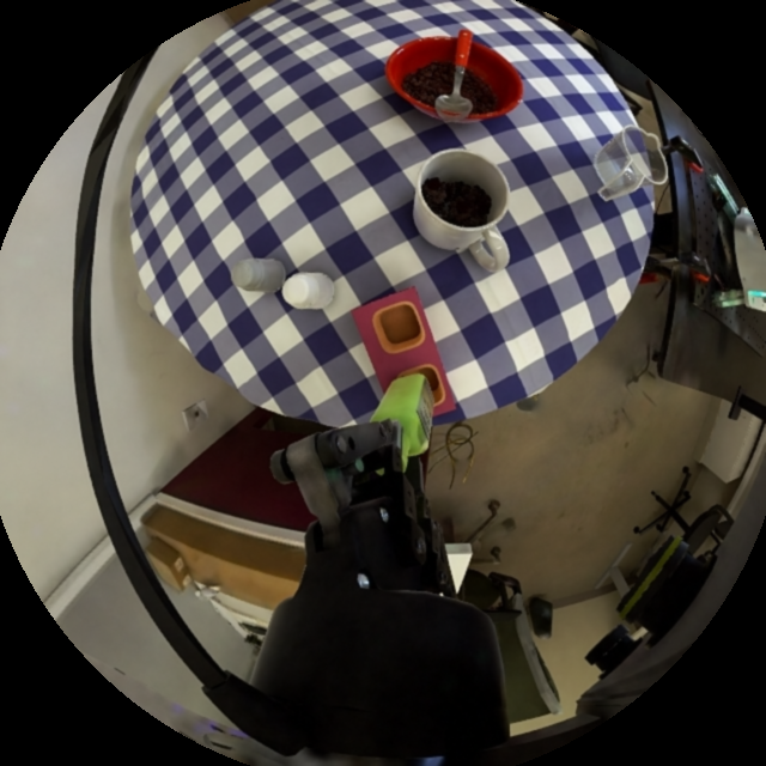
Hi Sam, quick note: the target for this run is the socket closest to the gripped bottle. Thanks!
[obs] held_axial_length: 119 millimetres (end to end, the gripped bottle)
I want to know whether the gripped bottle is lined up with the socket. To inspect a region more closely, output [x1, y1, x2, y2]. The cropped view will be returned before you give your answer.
[360, 310, 480, 430]
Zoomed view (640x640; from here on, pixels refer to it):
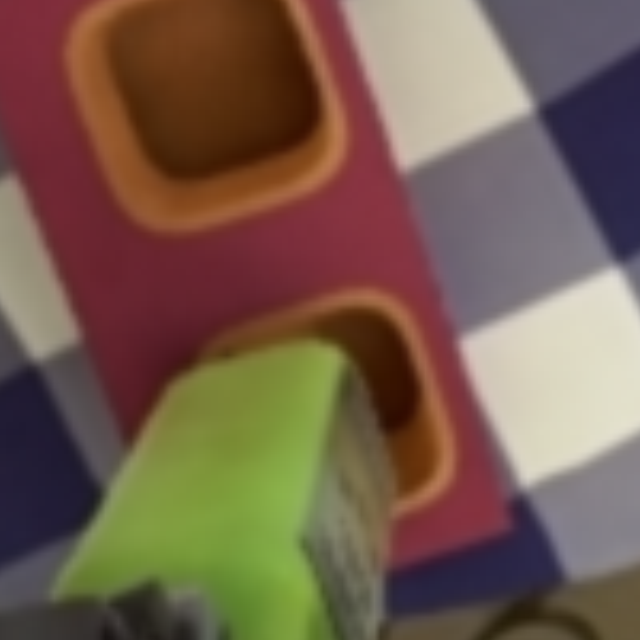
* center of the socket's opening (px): (326, 420)
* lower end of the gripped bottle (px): (280, 447)
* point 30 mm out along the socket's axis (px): (332, 476)
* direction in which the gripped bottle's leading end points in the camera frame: [0.23, -0.37, 0.90]
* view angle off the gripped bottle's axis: 25°
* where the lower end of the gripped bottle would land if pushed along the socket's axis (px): (279, 427)
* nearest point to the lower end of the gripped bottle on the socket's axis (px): (328, 440)

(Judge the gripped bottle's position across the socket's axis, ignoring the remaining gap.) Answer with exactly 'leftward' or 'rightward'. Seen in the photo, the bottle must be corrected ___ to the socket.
rightward

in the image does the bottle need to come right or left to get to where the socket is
right

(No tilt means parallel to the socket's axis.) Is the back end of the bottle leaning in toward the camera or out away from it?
away

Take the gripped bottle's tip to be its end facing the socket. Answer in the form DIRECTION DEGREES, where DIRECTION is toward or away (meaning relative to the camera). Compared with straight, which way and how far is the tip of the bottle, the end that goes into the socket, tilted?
toward 4

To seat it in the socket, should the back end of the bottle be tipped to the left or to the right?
right

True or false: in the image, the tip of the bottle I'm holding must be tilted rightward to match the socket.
False
